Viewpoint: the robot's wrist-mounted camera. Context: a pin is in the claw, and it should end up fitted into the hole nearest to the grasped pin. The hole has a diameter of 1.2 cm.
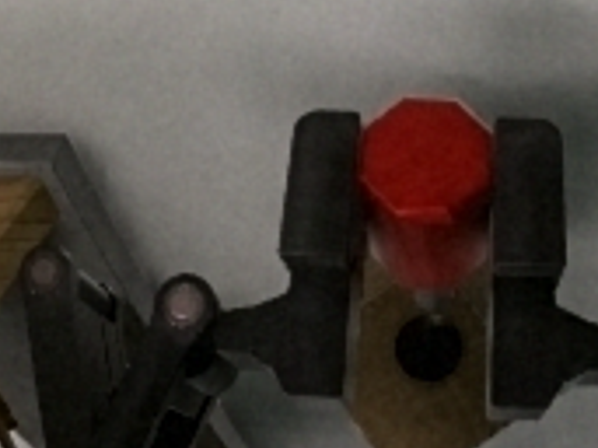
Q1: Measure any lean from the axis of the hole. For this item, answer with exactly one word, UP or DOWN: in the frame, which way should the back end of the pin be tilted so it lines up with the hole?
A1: DOWN
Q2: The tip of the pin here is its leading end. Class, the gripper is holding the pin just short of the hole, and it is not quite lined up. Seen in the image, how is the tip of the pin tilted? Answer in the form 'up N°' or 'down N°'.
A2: down 9°
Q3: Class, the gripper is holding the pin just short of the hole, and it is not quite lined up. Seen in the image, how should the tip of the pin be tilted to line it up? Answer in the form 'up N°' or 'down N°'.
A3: up 9°
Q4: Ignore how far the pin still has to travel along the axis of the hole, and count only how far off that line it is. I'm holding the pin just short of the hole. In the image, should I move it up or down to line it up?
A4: down
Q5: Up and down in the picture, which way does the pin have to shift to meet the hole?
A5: Down
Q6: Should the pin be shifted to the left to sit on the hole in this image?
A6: Yes
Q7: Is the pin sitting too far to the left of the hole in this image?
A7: No
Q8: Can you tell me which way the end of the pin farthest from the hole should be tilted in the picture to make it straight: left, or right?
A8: Left
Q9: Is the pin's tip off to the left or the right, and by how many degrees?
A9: The left, 5°
